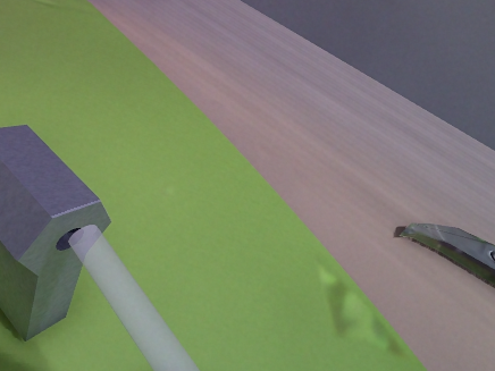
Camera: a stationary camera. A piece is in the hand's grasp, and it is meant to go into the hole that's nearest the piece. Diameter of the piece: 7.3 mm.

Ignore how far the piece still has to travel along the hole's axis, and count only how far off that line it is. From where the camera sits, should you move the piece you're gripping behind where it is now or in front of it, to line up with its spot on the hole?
Behind
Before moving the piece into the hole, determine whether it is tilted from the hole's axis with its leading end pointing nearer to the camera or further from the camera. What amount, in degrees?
Nearer, 3 degrees
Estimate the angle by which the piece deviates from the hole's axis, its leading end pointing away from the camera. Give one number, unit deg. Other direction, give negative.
-3
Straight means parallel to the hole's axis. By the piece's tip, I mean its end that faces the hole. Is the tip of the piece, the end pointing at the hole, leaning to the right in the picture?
Yes
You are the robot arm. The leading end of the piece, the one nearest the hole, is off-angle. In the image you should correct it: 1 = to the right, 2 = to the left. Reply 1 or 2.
2
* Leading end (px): (83, 234)
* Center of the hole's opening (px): (70, 239)
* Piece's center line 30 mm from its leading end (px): (150, 332)
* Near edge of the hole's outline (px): (65, 233)
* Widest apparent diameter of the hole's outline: 33 px
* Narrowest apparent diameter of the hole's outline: 14 px
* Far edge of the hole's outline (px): (75, 244)
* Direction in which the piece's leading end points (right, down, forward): [-0.67, -0.68, 0.31]
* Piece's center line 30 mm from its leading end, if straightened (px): (161, 321)
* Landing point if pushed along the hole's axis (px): (70, 220)
